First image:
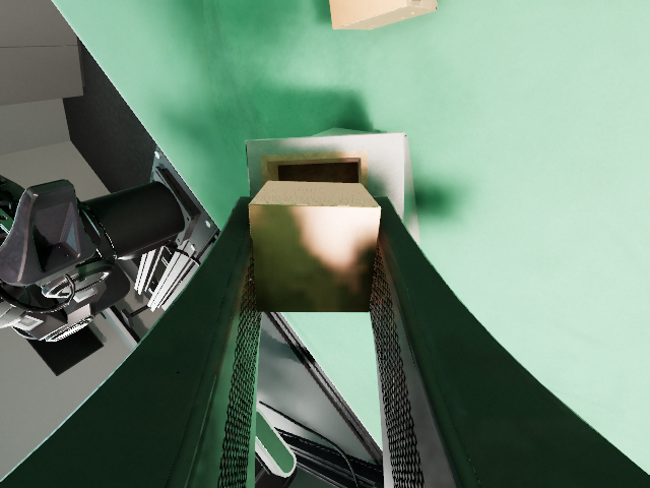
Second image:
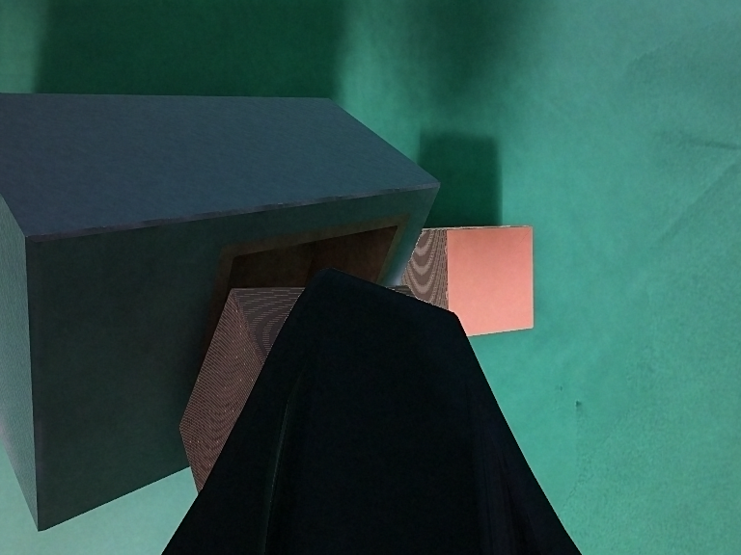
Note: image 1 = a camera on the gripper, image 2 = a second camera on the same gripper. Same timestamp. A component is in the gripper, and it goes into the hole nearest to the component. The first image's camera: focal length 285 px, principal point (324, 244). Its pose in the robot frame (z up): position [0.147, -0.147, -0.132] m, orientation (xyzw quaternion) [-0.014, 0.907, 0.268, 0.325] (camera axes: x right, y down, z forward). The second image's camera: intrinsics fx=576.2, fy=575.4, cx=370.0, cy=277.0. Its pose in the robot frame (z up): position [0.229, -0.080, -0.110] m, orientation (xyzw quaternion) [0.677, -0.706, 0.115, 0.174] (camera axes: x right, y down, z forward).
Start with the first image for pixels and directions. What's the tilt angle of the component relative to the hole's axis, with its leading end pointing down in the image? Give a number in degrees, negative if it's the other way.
-12
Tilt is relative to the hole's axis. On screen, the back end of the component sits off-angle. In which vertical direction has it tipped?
Down
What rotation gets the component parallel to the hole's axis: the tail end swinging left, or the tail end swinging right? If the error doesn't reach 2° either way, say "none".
Left
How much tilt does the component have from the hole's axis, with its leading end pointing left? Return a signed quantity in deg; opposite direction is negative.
5
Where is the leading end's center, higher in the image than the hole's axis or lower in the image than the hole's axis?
Lower
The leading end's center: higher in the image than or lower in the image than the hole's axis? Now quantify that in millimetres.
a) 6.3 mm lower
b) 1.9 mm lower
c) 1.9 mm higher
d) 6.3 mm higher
a
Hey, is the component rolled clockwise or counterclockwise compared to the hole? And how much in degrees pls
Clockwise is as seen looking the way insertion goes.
4° clockwise
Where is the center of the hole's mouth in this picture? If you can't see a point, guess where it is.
(315, 205)
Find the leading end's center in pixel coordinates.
(313, 225)
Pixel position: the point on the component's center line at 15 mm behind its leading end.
(314, 241)
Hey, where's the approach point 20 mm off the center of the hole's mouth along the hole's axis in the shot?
(309, 209)
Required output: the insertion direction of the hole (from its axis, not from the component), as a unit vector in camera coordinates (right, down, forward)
[0.06, -0.19, 0.98]
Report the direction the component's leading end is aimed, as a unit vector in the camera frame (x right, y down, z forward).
[-0.04, -0.39, 0.92]
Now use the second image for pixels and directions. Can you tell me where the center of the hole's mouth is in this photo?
(301, 318)
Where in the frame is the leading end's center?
(293, 355)
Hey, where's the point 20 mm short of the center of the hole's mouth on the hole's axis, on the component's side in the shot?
(374, 401)
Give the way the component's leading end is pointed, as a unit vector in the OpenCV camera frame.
[-0.43, -0.69, 0.58]
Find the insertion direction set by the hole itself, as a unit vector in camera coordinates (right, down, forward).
[-0.62, -0.60, 0.51]
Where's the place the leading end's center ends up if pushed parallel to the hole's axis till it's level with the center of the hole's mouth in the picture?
(270, 327)
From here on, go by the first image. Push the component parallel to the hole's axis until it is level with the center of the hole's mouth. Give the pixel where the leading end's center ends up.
(315, 222)
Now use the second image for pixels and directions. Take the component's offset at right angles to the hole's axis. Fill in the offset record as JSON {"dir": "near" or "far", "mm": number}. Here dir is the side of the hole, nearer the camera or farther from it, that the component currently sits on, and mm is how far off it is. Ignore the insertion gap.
{"dir": "near", "mm": 4.1}
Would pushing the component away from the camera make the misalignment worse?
No
